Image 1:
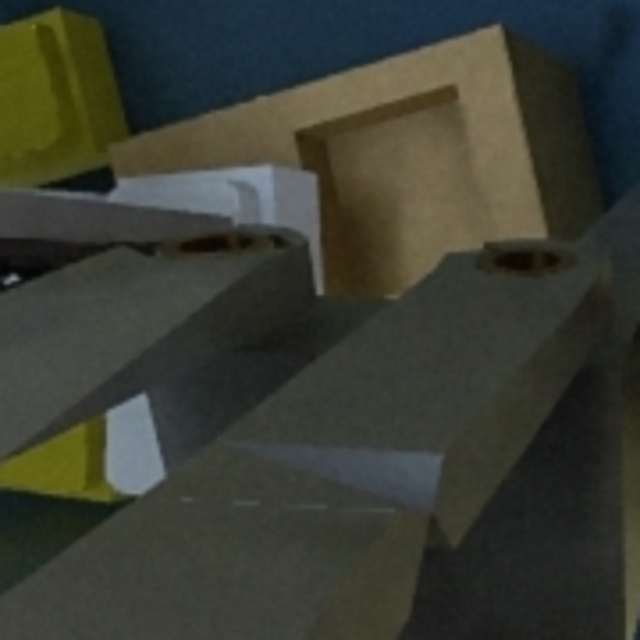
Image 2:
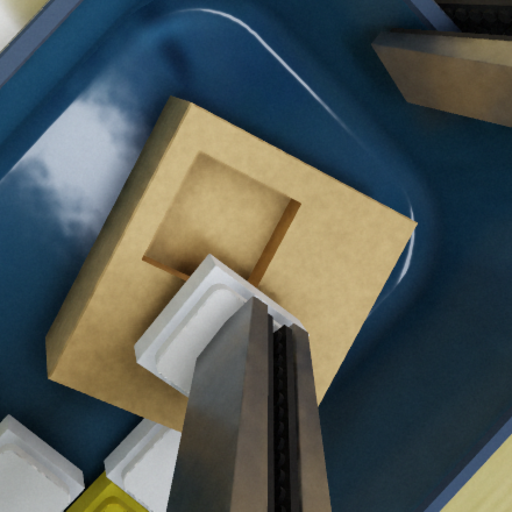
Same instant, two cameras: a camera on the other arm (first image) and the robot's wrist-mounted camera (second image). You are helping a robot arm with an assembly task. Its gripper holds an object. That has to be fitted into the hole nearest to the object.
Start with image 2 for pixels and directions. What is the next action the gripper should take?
Tilt the object's tail end 4 deg right and 3 deg up in the image, pivoting on its leading end. Twist it 10 deg counterclockwise, as seen from its tail end. Shift the object 0.39 cm right and 2.45 cm up in the image. Then push it straight in.
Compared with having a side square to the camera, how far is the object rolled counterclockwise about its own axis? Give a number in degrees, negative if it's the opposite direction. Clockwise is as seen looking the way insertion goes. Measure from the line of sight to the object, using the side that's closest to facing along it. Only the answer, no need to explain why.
+29
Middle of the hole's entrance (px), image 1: [393, 199]
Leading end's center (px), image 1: [247, 272]
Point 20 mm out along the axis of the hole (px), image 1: [315, 185]
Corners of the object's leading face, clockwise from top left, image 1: [170, 186], [318, 173], [327, 361], [180, 364]
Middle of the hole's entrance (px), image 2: [222, 231]
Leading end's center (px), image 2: [217, 332]
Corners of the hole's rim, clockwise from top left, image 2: [198, 149], [301, 203], [245, 308], [141, 260]
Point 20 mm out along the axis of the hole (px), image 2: [243, 250]
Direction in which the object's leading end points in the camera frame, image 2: [-0.12, -0.21, 0.97]
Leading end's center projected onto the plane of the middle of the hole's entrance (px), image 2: [208, 318]
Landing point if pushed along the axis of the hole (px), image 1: [290, 273]
